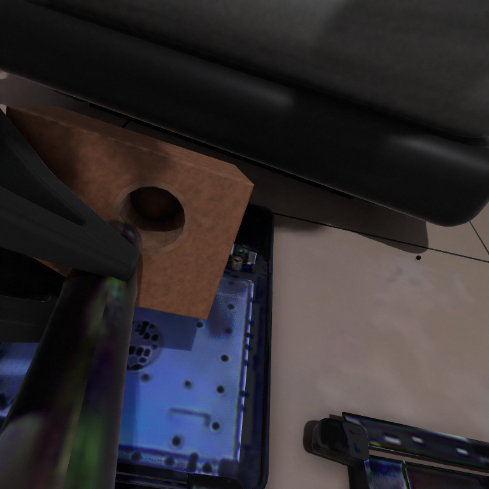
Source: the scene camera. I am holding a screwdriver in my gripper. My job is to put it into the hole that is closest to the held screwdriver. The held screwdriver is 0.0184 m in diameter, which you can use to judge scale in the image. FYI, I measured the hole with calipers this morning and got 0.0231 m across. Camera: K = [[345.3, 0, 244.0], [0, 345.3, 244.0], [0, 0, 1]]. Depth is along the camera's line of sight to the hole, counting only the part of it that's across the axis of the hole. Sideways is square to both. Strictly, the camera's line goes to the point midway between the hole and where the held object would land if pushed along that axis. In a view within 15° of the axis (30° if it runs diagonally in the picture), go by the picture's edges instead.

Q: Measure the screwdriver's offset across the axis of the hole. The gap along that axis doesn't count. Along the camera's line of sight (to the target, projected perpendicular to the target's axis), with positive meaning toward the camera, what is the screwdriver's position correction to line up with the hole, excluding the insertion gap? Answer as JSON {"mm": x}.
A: {"mm": 10.1}
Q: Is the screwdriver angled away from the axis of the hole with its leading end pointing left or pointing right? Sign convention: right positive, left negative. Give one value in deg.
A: -4
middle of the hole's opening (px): [151, 218]
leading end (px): [113, 243]
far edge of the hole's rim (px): [140, 247]
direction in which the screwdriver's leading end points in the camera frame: [-0.24, -0.37, 0.90]
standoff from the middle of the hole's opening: 8.2 mm
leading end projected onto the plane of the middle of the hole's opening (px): [117, 235]
